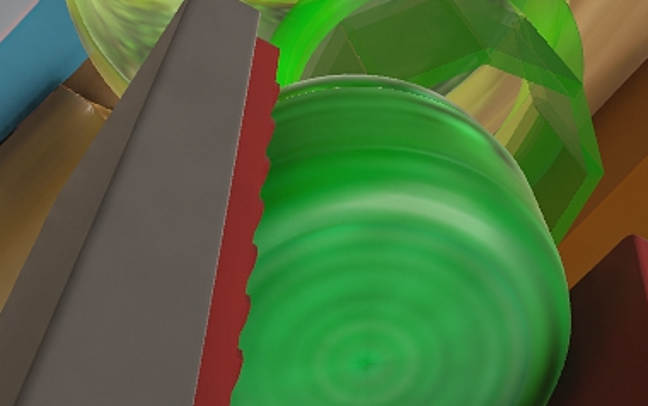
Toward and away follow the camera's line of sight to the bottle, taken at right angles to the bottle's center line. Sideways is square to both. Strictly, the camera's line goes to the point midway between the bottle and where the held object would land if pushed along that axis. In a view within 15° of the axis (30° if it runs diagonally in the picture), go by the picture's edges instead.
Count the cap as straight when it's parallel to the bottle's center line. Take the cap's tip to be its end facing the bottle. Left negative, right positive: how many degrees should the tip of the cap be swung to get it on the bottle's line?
-7°

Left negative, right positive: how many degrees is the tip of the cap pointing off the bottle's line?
7°

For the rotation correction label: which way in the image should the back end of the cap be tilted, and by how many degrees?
Right, 7°

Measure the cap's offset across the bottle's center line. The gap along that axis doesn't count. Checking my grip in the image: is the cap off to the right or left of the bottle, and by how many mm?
Left, 10.8 mm

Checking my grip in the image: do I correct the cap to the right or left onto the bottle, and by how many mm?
Right, 10.8 mm

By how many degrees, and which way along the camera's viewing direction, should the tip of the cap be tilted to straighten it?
6° toward the camera
